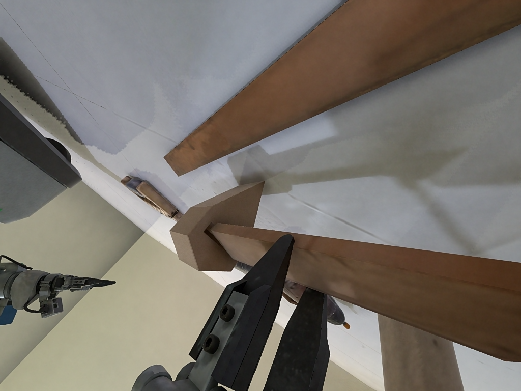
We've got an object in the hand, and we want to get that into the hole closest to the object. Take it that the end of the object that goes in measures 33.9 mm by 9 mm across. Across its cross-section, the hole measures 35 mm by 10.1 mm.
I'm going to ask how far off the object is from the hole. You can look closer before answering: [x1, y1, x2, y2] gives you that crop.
[160, 180, 350, 370]
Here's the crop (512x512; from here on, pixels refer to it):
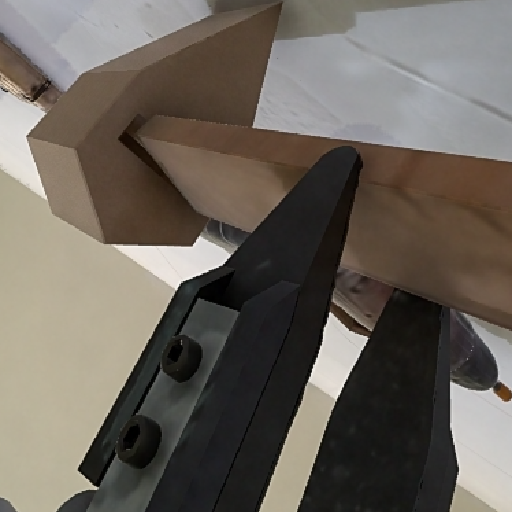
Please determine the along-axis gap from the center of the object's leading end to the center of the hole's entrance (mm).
3 mm
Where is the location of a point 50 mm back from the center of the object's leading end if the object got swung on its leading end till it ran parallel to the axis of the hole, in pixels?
(273, 186)
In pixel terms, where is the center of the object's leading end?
(175, 164)
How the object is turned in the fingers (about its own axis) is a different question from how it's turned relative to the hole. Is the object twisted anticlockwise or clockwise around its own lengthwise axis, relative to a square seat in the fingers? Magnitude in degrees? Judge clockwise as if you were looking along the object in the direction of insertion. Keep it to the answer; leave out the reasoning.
Clockwise, 9°
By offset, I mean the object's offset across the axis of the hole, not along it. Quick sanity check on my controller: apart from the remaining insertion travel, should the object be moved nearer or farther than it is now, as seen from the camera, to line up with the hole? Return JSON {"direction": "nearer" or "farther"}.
{"direction": "nearer"}
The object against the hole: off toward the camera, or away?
away
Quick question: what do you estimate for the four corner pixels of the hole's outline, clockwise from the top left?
(138, 112), (211, 179), (194, 205), (117, 139)
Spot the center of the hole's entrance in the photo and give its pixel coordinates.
(166, 160)
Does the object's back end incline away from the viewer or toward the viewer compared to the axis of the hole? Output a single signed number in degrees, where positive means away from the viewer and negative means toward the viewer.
+1
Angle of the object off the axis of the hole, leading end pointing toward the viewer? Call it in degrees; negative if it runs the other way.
+1
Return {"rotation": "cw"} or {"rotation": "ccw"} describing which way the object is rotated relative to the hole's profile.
{"rotation": "cw"}
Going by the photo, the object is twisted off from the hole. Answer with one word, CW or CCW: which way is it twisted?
CW
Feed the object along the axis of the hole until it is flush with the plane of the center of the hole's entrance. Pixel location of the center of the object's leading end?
(170, 163)
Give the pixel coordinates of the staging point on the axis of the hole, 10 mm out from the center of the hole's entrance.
(182, 164)
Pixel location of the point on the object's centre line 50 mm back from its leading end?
(276, 190)
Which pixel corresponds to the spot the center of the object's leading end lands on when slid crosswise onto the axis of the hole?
(171, 161)
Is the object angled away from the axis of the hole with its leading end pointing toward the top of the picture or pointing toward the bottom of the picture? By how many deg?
Up, 1°
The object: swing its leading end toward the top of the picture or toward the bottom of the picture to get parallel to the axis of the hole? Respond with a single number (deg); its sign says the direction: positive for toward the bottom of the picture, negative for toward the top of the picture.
+1
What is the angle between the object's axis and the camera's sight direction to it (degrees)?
30°
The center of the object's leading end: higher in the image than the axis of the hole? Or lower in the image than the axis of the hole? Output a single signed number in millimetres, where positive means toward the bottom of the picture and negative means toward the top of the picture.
0
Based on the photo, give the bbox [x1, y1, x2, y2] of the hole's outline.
[117, 112, 211, 205]
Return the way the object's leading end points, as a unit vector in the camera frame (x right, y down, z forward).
[-0.63, 0.04, 0.78]
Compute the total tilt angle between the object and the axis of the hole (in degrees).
1°
